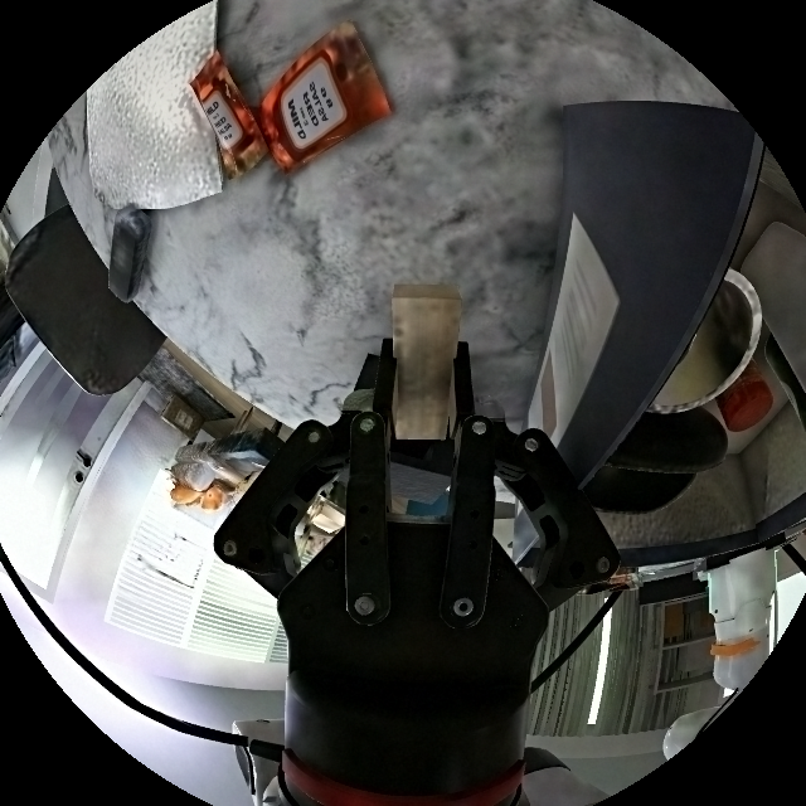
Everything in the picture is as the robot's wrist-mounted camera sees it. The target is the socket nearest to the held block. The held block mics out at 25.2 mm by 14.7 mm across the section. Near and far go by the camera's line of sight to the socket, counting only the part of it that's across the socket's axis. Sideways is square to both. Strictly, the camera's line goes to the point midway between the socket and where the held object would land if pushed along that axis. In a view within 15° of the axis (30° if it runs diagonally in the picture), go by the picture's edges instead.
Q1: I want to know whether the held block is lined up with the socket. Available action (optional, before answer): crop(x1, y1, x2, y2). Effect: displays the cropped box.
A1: crop(240, 210, 570, 540)
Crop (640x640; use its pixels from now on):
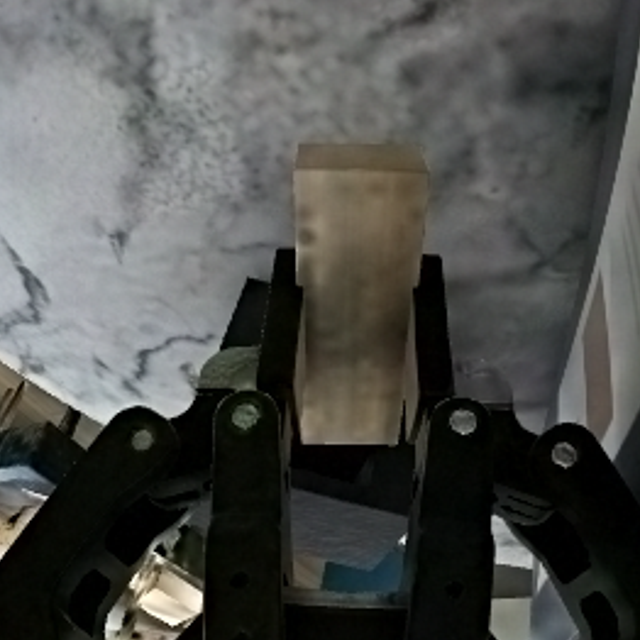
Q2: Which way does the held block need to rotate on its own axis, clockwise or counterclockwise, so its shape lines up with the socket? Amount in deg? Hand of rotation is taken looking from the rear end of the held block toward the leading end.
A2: Clockwise, 8.8 degrees
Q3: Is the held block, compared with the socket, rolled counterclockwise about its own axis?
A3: Yes
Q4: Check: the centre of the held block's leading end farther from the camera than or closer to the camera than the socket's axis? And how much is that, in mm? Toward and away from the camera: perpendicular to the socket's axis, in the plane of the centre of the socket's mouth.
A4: Closer, 6.1 mm
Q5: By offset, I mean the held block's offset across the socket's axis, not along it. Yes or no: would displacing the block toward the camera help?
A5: No
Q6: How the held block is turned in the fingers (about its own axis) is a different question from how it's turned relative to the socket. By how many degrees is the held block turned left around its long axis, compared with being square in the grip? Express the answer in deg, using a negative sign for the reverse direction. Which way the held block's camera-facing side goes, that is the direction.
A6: -2.3
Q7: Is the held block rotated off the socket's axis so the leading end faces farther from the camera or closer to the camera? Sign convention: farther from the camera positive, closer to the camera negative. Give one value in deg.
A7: -7.9
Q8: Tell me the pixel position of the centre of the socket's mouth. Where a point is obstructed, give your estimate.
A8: (330, 451)
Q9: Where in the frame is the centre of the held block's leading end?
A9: (349, 425)
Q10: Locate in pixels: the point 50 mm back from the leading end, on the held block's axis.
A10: (356, 265)
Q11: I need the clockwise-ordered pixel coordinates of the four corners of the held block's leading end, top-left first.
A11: (303, 405), (394, 406), (398, 445), (301, 444)
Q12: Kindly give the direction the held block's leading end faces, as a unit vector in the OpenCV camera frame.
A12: [0.01, 0.74, 0.67]
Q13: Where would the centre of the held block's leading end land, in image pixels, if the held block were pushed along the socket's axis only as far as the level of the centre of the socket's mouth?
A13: (329, 469)
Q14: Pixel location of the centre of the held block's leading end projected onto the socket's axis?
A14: (351, 405)
